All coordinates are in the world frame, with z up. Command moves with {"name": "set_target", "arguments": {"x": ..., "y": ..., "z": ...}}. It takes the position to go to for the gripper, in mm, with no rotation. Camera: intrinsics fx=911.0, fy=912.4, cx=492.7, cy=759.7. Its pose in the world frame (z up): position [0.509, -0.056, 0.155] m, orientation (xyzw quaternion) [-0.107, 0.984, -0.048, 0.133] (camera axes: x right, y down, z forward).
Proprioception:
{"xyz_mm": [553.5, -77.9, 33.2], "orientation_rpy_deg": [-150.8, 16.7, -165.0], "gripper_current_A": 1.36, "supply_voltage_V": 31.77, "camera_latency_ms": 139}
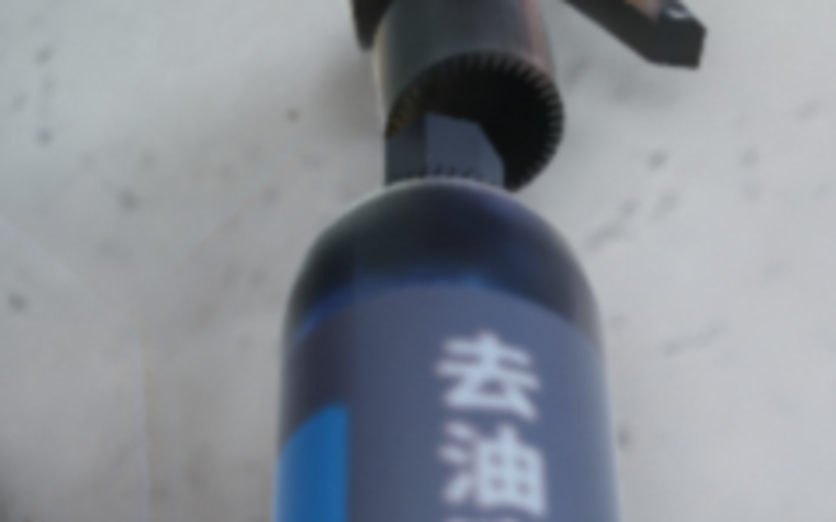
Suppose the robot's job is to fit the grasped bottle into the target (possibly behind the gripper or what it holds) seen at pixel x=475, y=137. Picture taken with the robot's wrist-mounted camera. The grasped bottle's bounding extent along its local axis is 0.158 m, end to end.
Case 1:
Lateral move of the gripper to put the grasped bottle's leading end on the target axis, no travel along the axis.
{"name": "set_target", "arguments": {"x": 547.1, "y": -80.5, "z": 34.4}}
